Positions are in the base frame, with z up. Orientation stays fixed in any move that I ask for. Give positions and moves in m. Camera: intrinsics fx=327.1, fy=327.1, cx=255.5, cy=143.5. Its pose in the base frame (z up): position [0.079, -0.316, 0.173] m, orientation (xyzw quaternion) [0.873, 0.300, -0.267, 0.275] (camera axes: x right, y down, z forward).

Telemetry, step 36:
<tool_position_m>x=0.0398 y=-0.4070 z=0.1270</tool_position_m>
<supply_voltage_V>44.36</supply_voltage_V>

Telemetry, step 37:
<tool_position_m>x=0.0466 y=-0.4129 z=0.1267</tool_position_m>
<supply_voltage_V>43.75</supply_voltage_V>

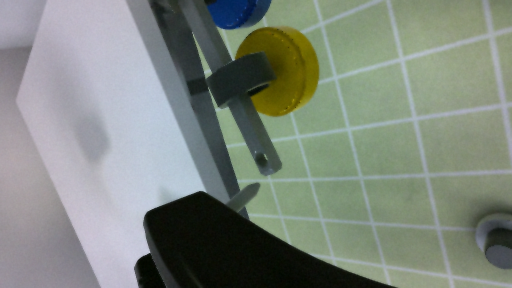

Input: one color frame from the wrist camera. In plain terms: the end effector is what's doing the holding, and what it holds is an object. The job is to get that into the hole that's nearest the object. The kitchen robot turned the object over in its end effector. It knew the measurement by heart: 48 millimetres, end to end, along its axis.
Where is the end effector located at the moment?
x=0.0466 y=-0.4129 z=0.1267

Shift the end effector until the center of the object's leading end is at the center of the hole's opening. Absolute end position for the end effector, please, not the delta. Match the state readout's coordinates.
x=0.0368 y=-0.4156 z=0.1126

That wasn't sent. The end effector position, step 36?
x=0.0398 y=-0.4070 z=0.1270
